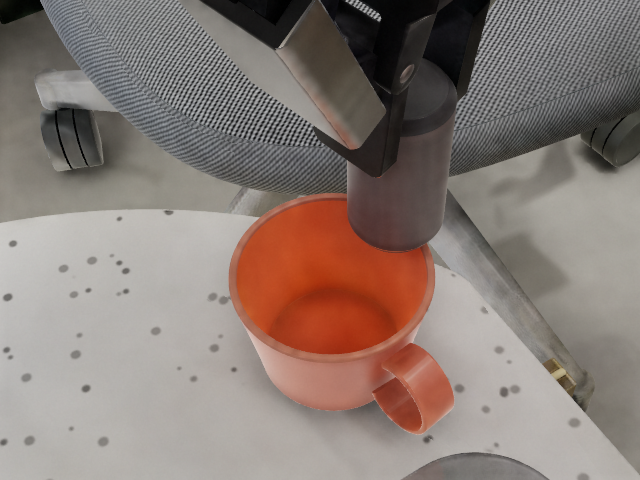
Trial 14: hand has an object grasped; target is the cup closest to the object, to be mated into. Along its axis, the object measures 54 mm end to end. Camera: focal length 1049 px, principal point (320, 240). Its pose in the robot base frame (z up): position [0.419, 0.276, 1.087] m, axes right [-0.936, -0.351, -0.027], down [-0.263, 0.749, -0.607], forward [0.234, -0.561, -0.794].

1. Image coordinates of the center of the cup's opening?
(331, 271)

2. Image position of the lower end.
(394, 220)

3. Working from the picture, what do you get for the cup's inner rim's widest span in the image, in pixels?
191 px

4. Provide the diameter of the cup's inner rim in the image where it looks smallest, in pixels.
155 px

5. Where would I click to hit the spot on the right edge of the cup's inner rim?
(427, 272)

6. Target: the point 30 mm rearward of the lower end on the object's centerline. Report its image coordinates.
(398, 150)

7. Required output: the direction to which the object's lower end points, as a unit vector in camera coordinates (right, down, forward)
[0.02, 0.61, 0.79]

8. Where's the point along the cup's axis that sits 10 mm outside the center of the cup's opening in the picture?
(330, 250)

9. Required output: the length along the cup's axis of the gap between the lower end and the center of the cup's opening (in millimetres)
0 mm

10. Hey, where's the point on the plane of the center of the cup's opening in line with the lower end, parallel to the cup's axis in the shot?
(394, 220)

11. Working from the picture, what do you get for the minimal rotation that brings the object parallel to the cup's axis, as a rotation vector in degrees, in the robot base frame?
[0, 0, 0]

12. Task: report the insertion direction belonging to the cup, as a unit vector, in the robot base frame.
[0.00, 0.00, -1.00]

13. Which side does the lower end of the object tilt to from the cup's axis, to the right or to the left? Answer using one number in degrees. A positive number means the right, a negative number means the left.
0

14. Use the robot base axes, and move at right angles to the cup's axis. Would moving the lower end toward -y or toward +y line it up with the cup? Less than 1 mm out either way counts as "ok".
+y

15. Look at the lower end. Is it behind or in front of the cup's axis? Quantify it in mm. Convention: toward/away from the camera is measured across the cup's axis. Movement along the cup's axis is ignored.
Behind, 18 mm

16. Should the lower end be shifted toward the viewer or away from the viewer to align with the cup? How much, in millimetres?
Toward, 18 mm

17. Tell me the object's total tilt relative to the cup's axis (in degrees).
0°
